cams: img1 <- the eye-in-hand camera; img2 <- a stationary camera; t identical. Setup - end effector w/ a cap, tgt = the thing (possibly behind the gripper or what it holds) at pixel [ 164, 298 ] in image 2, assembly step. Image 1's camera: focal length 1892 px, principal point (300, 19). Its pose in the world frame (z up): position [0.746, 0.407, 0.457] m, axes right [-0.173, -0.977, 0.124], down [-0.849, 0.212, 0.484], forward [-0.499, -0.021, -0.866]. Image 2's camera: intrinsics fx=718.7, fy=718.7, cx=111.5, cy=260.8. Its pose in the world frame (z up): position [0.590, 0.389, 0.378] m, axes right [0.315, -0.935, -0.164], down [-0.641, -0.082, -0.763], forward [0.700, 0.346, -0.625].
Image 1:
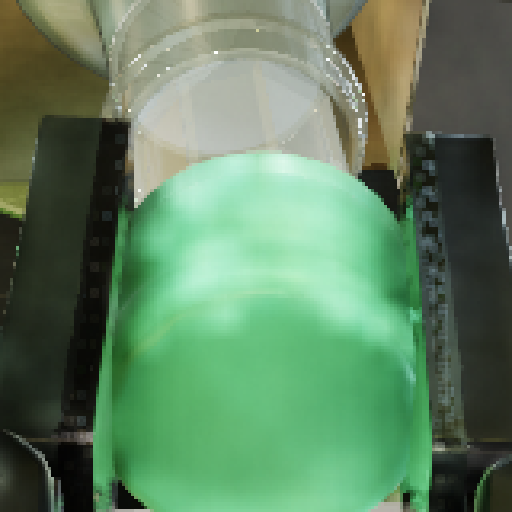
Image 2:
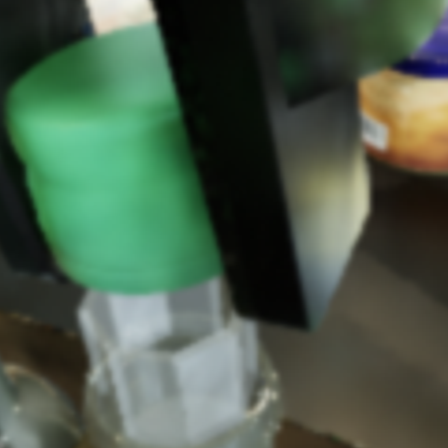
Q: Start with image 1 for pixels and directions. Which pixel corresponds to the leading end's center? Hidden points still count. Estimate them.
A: (261, 278)
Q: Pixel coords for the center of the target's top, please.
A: (253, 243)
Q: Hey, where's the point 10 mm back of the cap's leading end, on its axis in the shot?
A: (262, 353)
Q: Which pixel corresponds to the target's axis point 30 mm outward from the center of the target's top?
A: (294, 480)
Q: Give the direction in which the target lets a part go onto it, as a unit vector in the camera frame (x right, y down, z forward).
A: [-0.12, -0.48, 0.87]
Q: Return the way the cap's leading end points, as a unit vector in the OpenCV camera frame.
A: [-0.02, -0.47, 0.88]
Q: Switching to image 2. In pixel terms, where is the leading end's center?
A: (164, 223)
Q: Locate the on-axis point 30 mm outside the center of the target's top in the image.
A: (124, 52)
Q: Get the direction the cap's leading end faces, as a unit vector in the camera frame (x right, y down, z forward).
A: [0.24, 0.79, 0.56]
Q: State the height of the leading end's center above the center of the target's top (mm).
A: 8.8
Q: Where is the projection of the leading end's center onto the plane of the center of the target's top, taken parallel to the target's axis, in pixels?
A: (173, 282)
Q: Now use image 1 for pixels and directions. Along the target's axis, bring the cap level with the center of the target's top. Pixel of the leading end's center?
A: (251, 217)
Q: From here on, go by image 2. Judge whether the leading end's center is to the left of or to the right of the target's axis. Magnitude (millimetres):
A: 1.3 mm right
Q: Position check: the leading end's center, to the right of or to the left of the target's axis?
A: Right
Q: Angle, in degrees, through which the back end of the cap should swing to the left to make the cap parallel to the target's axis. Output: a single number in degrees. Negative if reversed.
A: -4
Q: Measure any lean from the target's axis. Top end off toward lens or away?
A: away
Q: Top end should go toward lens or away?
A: toward
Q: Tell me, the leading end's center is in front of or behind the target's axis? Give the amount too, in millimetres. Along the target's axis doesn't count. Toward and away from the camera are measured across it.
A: 2.4 mm behind
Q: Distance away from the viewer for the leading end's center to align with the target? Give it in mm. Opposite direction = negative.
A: -2.4
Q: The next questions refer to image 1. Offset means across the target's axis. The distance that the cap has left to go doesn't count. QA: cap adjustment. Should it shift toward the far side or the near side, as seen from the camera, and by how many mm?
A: Far side, 2.8 mm
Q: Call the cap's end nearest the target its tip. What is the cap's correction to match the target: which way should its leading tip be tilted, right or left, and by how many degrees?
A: Left, 6 degrees
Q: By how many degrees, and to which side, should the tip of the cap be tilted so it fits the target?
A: 6° to the left
